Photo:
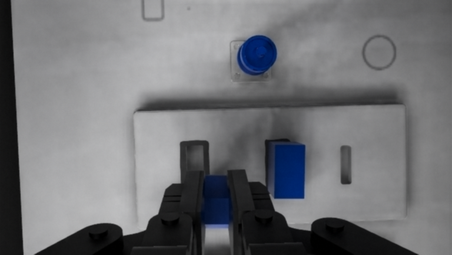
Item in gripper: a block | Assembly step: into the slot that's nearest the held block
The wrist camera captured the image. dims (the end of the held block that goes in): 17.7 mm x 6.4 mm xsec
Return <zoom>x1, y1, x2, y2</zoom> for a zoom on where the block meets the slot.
<zoom>120, 95, 280, 255</zoom>
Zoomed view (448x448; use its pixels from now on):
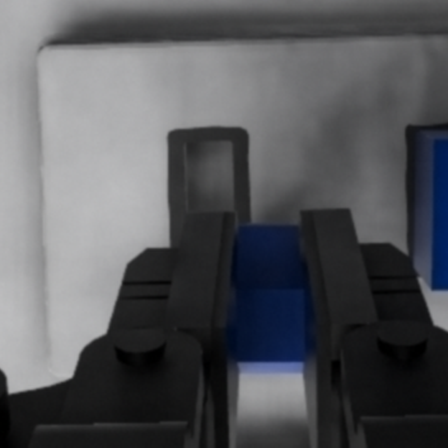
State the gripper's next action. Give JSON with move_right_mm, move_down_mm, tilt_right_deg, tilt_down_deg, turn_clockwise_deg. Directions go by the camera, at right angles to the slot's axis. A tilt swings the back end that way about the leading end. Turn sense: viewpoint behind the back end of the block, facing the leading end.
{"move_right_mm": -8.7, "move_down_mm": -11.1, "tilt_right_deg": 1, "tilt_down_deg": 0, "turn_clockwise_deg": -1}
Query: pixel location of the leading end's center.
x=268, y=282
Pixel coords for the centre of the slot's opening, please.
x=209, y=206
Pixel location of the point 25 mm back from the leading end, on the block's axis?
x=270, y=324
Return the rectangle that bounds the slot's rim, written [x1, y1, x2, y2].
[183, 140, 235, 271]
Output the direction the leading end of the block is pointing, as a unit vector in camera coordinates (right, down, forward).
[-0.03, -0.05, 1.00]
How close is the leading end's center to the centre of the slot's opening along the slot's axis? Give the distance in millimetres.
Hard to tell from nearly end-on: roughly 0 to 10 mm. A look from the side would help.
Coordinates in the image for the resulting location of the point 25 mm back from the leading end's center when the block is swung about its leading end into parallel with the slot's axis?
x=274, y=323
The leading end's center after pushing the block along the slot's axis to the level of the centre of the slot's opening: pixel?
x=268, y=278
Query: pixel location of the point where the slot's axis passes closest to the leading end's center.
x=209, y=208
